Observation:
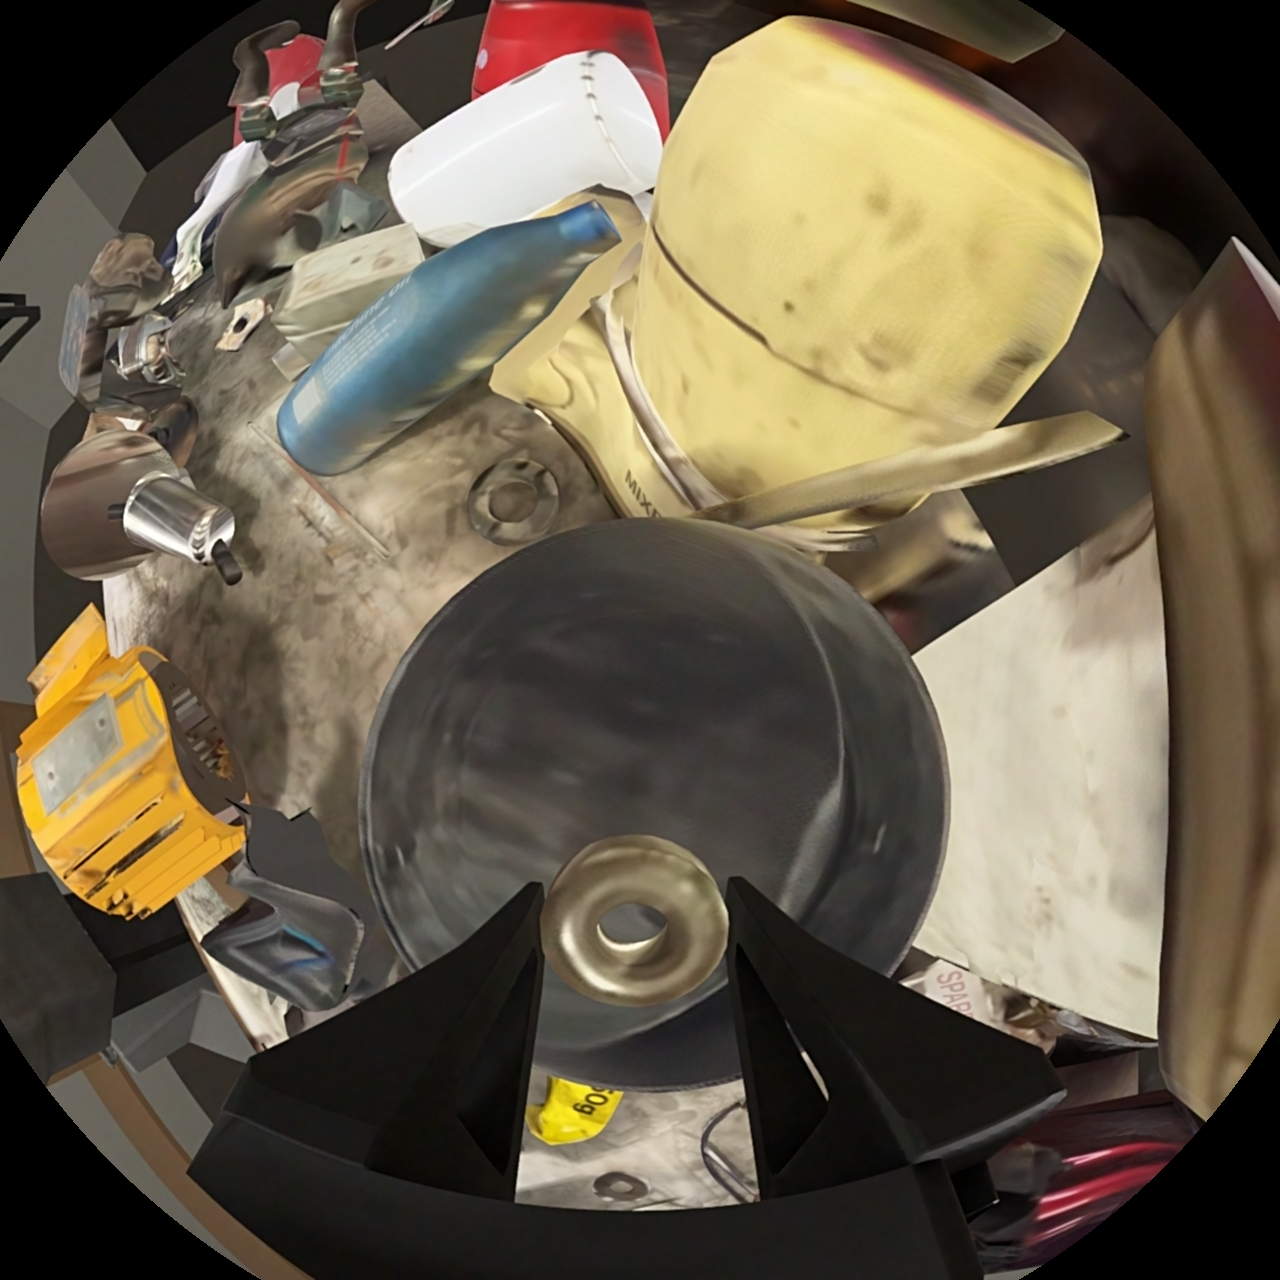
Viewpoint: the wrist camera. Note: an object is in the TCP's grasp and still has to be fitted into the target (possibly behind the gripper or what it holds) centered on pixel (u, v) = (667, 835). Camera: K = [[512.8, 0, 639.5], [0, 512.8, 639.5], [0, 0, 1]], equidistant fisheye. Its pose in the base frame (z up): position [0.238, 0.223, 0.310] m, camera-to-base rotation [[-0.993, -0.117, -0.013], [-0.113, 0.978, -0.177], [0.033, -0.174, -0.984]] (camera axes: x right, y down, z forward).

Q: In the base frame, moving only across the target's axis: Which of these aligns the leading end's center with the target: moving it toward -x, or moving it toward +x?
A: -x
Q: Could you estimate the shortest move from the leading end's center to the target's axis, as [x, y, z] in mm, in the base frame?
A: [-5.9, -18.5, 0.0]
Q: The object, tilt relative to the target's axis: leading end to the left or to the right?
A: right
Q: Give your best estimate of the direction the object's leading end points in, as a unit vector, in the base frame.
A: [0.00, -0.13, -0.99]
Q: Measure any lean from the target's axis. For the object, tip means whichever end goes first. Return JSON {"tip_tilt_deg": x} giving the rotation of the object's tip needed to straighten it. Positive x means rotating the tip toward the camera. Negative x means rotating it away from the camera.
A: {"tip_tilt_deg": -7}
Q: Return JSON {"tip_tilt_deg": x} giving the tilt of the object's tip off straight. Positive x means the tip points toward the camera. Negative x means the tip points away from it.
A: {"tip_tilt_deg": 7}
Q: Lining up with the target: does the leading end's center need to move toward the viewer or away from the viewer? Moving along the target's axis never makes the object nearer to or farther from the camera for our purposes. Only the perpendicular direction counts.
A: toward
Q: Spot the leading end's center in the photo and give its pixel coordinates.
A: (633, 914)
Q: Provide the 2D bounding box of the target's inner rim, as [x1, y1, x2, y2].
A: [364, 525, 943, 1088]
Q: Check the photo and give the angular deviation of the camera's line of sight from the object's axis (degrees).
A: 28
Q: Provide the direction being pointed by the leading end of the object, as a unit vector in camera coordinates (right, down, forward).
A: [-0.02, 0.05, 1.00]
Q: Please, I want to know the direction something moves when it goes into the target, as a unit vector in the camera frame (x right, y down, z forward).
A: [-0.03, 0.17, 0.98]
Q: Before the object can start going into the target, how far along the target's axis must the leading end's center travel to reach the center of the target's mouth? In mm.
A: Hard to tell when looking along the axis: roughly 2 to 16 mm. A side view would settle it.
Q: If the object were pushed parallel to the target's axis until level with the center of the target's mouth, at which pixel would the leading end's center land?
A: (633, 905)
